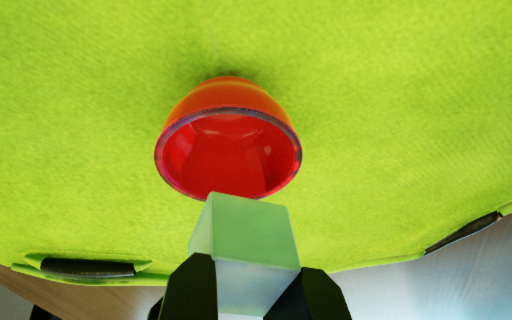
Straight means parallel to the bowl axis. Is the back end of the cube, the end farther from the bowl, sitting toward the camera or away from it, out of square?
Toward the camera
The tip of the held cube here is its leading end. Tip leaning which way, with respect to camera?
Away from the camera.
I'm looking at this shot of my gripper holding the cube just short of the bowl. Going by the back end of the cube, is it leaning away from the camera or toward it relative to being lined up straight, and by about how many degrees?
Toward the camera, 10°
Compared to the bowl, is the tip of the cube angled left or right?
Left.
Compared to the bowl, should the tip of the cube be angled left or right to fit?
Right.
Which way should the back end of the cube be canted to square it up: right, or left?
It should be canted left.
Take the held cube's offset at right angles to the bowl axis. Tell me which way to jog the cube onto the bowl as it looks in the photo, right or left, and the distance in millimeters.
Left, 1.9 millimeters
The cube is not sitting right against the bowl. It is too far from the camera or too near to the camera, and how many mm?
Too far from the camera, by 7.0 mm.
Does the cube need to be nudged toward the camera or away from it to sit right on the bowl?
Toward it
